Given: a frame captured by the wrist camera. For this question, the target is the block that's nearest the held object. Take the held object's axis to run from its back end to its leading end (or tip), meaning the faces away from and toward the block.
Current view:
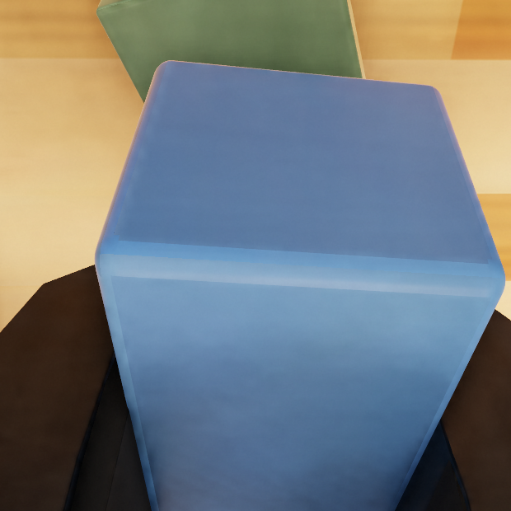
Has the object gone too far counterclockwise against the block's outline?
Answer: No
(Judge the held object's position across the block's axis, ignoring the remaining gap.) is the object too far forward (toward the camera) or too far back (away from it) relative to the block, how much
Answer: too far back, 3.3 mm
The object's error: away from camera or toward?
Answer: Away from the camera.
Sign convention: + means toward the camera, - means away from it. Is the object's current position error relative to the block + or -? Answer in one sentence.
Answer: The error is -.
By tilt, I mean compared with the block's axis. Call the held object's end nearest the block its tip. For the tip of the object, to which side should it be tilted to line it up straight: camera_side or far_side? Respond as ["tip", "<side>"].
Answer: ["tip", "camera_side"]
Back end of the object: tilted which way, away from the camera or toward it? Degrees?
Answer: Toward the camera, 4°
